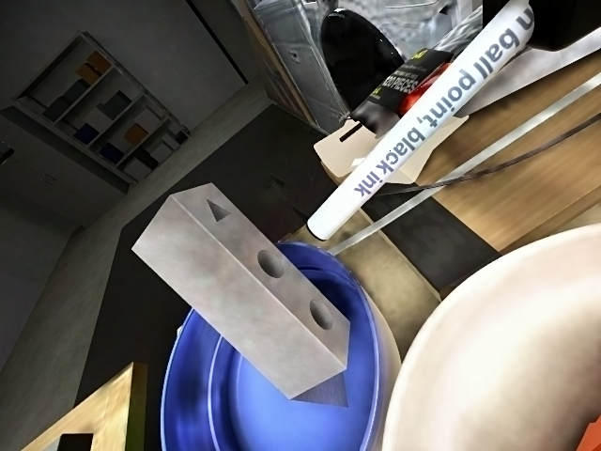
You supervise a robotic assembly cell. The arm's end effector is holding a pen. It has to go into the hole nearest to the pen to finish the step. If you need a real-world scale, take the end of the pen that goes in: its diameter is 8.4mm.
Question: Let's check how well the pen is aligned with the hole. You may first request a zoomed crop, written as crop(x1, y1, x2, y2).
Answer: crop(230, 110, 430, 310)
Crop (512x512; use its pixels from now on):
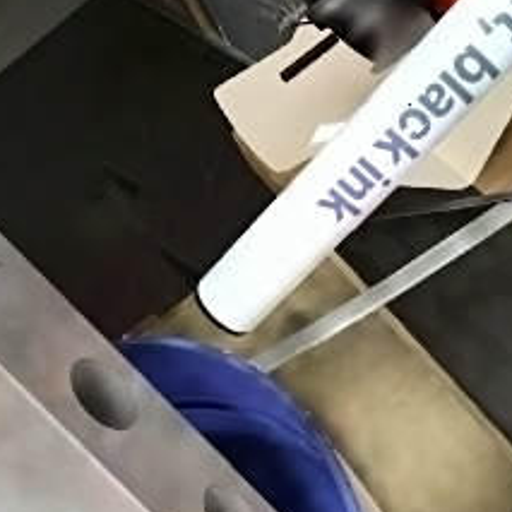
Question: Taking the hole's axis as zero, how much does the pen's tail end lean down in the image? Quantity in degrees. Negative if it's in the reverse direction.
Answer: -5
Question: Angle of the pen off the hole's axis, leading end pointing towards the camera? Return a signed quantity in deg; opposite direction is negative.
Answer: -1
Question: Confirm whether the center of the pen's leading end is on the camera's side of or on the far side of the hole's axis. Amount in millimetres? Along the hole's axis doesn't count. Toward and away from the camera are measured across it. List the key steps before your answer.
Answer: Leading end at [218, 313], hole at [104, 393]
Gap along the axis ≈ 16.6 mm
Pushed straight in, it lands at [129, 391]
Its miss has a component of 19.6 px away from the camera
Scale that way ≈ 4.31 px/mm
Offset = 19.6 / 4.31 = 4.5 mm
Answer: Far side, 4.5 mm
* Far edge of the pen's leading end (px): [227, 304]
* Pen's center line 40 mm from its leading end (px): [487, 33]
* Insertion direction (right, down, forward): [-0.68, 0.62, 0.39]
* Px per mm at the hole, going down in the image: 8.1
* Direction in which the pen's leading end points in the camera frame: [-0.62, 0.68, 0.40]
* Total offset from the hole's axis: 4.9 mm
